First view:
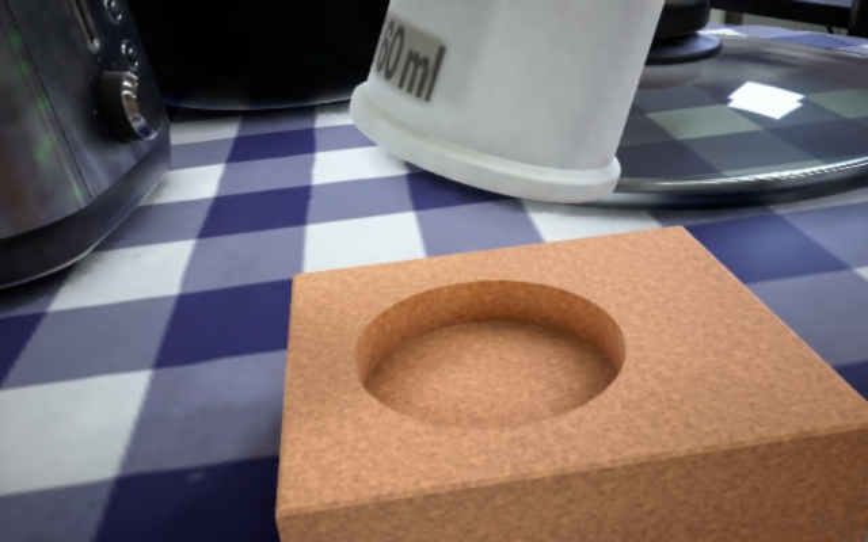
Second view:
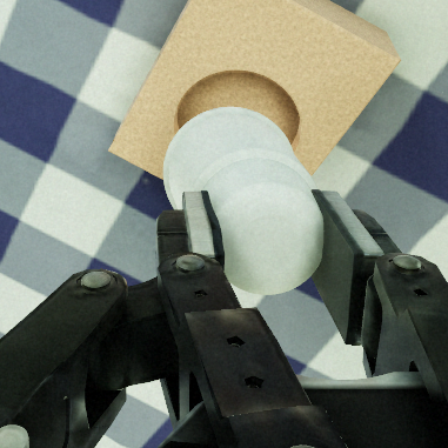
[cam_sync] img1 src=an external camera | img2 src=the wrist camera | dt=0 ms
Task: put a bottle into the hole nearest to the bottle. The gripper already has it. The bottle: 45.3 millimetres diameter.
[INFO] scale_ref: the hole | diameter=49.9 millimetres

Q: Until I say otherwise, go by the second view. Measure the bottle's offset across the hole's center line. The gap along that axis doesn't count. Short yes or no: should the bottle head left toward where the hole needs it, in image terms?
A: No
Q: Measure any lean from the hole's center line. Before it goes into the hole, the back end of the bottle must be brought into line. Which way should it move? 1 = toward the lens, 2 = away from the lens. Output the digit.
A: 2
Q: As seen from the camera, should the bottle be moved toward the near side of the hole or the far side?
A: far
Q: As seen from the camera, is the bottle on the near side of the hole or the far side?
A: near
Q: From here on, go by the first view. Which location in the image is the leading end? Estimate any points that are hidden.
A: (482, 145)
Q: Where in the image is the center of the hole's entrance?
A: (487, 343)
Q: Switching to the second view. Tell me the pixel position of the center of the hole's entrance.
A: (236, 128)
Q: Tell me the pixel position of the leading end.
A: (228, 171)
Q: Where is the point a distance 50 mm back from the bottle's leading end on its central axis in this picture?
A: (254, 216)
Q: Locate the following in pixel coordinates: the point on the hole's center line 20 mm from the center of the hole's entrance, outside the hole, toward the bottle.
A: (233, 152)
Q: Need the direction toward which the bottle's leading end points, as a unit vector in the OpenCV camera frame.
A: [0.00, -0.17, 0.99]
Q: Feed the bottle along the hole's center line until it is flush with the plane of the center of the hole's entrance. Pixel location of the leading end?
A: (234, 124)
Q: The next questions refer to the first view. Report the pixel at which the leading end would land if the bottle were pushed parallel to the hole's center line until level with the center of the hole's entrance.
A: (492, 337)
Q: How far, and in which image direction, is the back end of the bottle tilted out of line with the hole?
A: 19° to the right
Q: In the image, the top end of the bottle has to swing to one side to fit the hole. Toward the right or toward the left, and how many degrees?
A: Toward the left, 19°
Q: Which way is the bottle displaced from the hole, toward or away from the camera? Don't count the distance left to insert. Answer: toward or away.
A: away
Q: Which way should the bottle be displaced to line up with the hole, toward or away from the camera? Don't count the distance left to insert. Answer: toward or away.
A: toward
